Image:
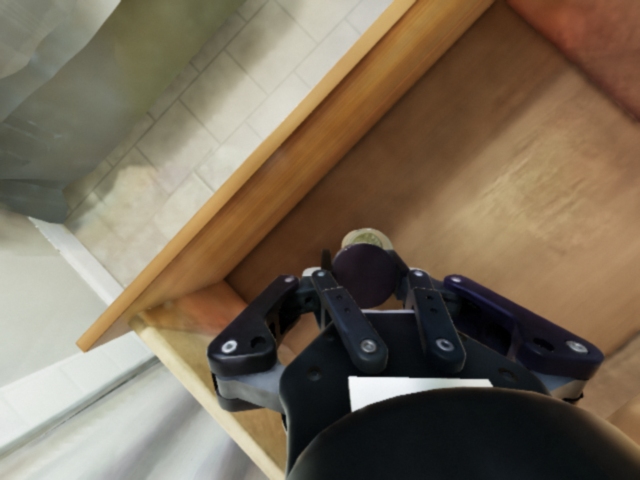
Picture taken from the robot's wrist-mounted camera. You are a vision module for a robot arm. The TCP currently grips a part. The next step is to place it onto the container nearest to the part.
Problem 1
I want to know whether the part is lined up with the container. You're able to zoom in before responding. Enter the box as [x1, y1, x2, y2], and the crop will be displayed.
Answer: [270, 200, 400, 330]
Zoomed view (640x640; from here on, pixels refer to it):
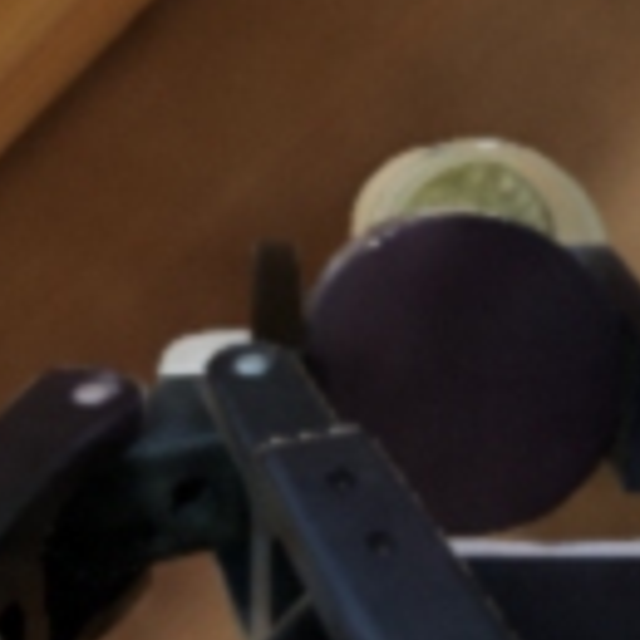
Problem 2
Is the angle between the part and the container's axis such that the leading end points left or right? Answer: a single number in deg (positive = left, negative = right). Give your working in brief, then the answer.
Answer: Leading end at (446, 358)
10 mm back along its center line: (460, 374)
If it were straight, that would be at (454, 372)
The difference has a component of 5.9 px right
At about 7.53 px/mm, that's 5.9 / 7.53 = 0.8 mm
Its tail end leans asin(0.8 / 10) = 5° that way, so its leading end points left
Answer: +5
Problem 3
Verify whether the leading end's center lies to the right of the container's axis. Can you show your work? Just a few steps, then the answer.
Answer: Leading end at (446, 358), container at (489, 262)
Gap along the axis ≈ 24.4 mm
Pushed straight on, it lands at (431, 333)
Its miss has a component of 58.1 px left
Scale that way ≈ 6.07 px/mm
Offset = 58.1 / 6.07 = 9.6 mm
Answer: no
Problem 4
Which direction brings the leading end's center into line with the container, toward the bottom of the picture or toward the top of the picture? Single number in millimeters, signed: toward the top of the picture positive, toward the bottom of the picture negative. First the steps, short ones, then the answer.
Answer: Leading end at (446, 358), container at (489, 262)
Gap along the axis ≈ 24.4 mm
Pushed straight on, it lands at (431, 333)
Its miss has a component of 71.6 px toward the bottom of the picture
Scale that way ≈ 5.98 px/mm
Offset = 71.6 / 5.98 = 12.0 mm
Answer: +12.0
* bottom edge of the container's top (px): (489, 377)
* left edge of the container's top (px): (372, 261)
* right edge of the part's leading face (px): (600, 358)
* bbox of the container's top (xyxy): [372, 145, 608, 377]
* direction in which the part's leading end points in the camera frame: [0.01, -0.05, 1.00]
